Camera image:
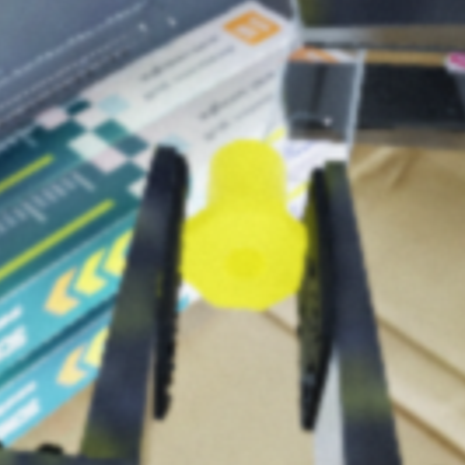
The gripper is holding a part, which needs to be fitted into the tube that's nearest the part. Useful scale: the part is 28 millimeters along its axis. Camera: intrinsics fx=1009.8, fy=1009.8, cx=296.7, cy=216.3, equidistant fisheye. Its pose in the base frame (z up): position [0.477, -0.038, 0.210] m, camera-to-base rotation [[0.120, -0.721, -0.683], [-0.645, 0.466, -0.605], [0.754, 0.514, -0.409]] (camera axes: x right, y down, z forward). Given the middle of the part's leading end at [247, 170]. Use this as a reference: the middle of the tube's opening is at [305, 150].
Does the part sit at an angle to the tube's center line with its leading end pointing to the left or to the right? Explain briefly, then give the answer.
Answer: Leading end at [247, 170]
20 mm back along its center line: [245, 234]
If it were straight, that would be at [230, 238]
The difference has a component of 14.2 px to the right
At about 5.32 px/mm, that's 14.2 / 5.32 = 2.7 mm
Its tail end leans asin(2.7 / 20) = 8° that way, so its leading end points to the left
Final answer: left

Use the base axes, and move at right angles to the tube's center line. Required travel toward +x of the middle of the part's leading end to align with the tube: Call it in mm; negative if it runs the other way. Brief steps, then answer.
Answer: Move to the right ≈ 10.8 mm, along [-0.06, -0.54, 0.84]
Move away from the viewer ≈ -0.6 mm, along [-1.00, 0.03, -0.06]
x: 10.8 × -0.06 + -0.6 × -1.0 = 0.0 mm
Final answer: 0.0

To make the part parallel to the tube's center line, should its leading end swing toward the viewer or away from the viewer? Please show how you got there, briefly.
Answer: If it were straight, the part would be seen about 41° from end-on
It's seen about 37° from end-on
Its tail end leans 41 - 37 = 4° toward the viewer, so its leading end points away from the viewer
Final answer: toward

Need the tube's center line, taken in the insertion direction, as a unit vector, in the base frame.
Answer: [0.00, -0.84, -0.55]

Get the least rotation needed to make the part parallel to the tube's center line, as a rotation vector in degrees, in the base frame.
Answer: [-8, -2, 4]

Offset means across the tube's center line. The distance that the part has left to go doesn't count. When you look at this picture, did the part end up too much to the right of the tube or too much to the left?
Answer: left

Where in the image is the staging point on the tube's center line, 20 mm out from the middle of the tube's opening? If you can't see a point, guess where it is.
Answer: [292, 214]

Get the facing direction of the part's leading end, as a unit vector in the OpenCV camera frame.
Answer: [-0.02, -0.64, 0.77]

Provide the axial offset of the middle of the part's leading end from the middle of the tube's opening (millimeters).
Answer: 9.4

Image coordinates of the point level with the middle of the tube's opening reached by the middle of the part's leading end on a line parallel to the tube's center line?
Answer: [255, 141]

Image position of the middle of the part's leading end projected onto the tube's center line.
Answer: [299, 179]
